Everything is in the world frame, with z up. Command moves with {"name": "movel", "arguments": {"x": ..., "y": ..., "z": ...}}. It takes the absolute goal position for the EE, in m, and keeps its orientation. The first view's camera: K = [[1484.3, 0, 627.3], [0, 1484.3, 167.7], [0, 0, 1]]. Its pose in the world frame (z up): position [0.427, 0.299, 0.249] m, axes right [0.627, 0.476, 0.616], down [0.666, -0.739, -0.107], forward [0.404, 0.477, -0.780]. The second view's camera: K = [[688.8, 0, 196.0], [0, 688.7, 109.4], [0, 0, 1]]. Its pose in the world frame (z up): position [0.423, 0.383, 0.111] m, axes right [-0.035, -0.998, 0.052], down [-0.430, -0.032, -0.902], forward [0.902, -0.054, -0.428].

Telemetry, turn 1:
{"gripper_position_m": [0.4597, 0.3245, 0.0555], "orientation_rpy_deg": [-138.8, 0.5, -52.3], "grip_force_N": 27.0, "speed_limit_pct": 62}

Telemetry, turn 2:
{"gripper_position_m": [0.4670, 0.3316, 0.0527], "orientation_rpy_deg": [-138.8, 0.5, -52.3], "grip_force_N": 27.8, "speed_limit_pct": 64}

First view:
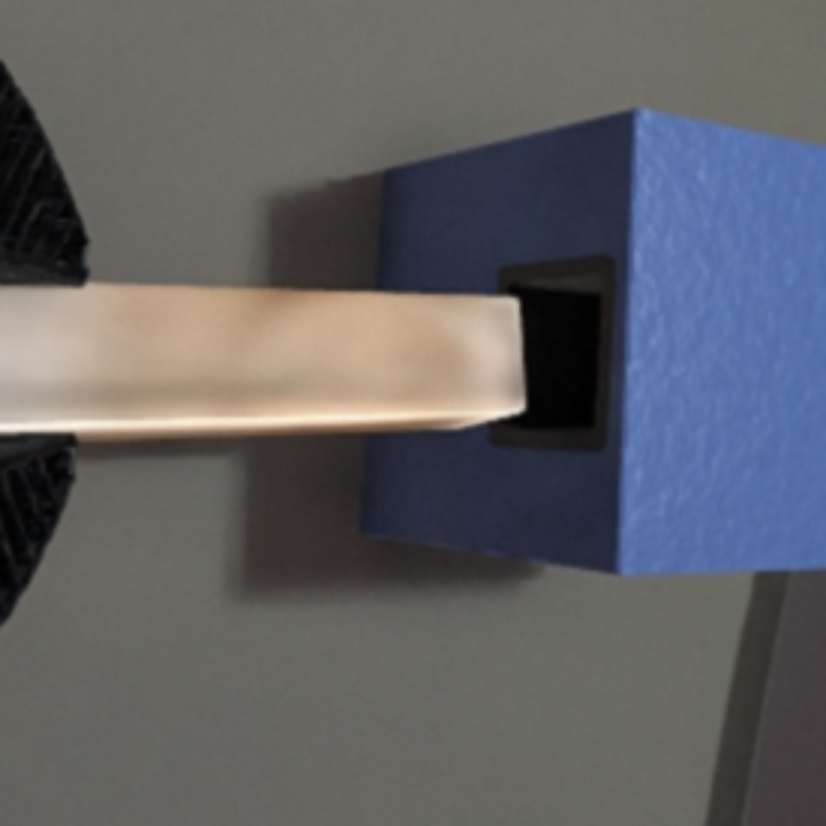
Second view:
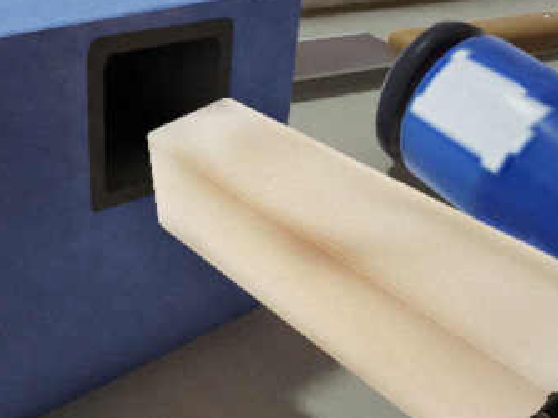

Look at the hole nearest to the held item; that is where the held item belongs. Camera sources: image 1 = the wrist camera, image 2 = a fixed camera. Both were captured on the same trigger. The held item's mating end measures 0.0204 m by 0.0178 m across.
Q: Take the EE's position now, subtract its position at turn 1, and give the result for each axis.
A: [0.0073, 0.0071, -0.0028]
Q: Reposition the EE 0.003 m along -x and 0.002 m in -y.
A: {"name": "movel", "arguments": {"x": 0.4640, "y": 0.3296, "z": 0.0527}}
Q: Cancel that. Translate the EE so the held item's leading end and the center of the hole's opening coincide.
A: {"name": "movel", "arguments": {"x": 0.4712, "y": 0.3367, "z": 0.0592}}
